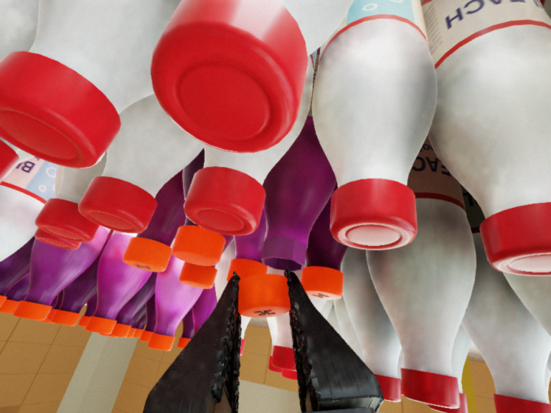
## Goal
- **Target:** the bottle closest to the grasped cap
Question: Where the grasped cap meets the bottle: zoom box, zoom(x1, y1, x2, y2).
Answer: zoom(220, 220, 340, 340)
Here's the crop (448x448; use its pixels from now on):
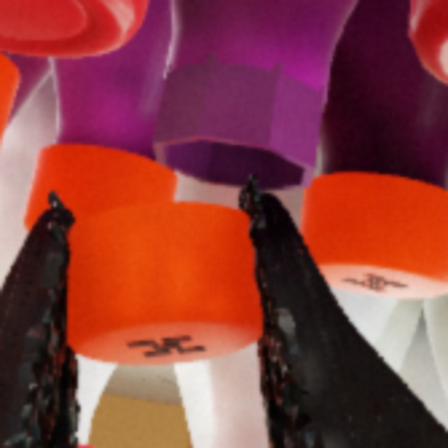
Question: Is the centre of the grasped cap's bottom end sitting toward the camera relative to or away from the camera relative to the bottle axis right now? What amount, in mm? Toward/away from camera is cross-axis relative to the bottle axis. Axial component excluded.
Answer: 13.7 mm away
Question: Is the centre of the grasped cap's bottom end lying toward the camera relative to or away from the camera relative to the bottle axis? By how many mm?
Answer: 13.7 mm away
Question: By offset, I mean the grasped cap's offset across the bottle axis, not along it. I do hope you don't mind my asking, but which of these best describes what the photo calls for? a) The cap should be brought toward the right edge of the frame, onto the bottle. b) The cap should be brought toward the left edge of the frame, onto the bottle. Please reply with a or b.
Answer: a
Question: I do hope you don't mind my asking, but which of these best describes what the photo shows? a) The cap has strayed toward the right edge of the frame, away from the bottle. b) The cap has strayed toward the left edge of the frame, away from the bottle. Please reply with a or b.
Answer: b
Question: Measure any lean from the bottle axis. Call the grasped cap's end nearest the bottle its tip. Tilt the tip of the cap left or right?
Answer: Right
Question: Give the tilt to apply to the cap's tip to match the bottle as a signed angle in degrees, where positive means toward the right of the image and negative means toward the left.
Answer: +13°
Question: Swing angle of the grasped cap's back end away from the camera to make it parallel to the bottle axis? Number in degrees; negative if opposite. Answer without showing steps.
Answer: 6
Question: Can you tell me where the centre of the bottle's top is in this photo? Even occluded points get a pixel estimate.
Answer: x=233, y=165
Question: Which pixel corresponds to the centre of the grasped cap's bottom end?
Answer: x=161, y=236
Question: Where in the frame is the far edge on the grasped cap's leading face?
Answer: x=161, y=266
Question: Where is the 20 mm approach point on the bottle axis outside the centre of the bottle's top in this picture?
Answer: x=211, y=309
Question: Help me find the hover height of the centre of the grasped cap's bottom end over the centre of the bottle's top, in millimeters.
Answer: 8.8
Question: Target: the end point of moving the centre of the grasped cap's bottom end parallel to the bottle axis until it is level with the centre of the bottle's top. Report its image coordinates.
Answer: x=172, y=180
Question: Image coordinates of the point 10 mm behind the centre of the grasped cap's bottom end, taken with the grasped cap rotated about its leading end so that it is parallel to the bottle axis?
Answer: x=149, y=304
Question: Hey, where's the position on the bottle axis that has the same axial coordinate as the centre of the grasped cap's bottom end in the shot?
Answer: x=224, y=226
